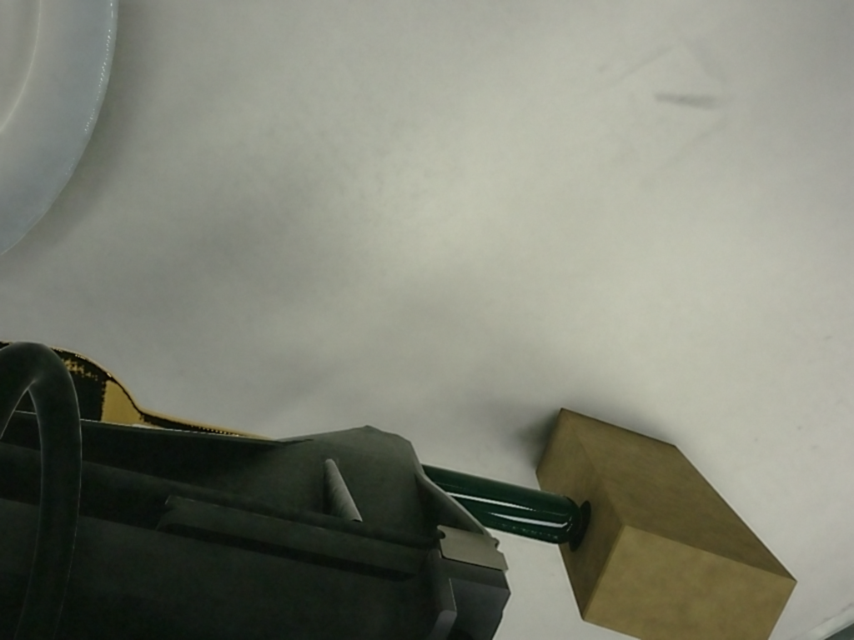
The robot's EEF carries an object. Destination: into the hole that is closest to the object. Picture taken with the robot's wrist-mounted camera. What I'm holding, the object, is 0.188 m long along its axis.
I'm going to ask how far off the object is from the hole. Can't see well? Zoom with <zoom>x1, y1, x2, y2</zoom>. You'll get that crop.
<zoom>420, 430, 620, 630</zoom>
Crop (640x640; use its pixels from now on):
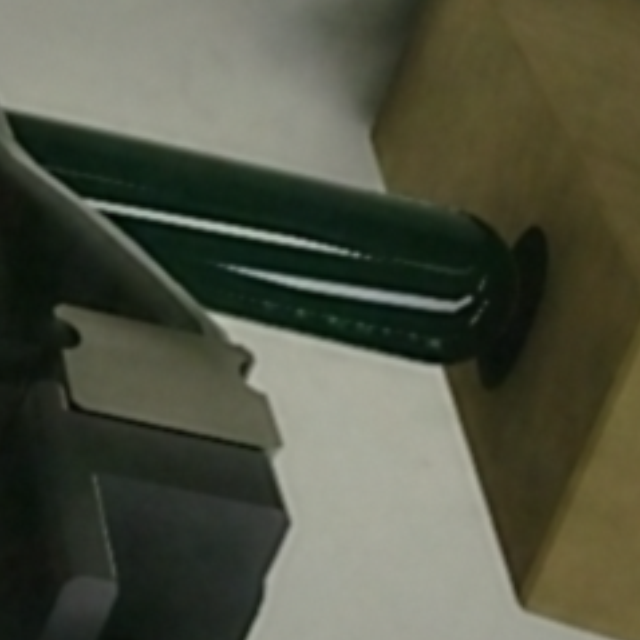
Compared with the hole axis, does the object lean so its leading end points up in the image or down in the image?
up
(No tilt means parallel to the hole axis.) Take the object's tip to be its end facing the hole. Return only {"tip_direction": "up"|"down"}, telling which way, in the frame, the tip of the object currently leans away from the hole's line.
{"tip_direction": "up"}
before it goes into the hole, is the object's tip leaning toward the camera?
no
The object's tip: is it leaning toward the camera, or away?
away
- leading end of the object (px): (506, 302)
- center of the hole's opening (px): (511, 307)
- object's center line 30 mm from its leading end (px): (198, 228)
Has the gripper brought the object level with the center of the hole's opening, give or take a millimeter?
yes
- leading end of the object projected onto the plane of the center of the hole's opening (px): (512, 305)
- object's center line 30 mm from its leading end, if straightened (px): (191, 200)
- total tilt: 9 degrees
